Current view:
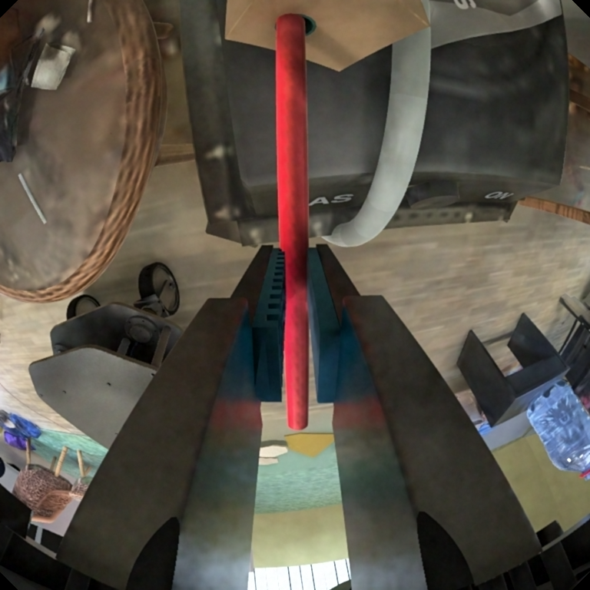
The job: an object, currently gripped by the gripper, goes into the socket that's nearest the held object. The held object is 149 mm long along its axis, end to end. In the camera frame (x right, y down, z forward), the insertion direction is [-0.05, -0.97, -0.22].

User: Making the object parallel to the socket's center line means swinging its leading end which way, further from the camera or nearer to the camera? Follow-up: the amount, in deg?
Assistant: further, 1.1°
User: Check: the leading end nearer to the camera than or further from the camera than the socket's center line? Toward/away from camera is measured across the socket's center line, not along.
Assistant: nearer
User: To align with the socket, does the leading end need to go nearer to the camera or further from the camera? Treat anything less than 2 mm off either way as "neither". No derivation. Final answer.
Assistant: further
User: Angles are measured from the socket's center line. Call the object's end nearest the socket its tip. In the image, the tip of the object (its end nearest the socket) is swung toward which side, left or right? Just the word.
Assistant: right
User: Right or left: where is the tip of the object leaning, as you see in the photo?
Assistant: right
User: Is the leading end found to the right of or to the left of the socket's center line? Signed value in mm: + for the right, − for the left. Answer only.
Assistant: -2
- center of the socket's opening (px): [295, 26]
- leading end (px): [290, 21]
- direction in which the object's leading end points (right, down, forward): [-0.02, -0.97, -0.24]
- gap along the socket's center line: 1 mm
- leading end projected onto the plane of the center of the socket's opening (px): [290, 20]
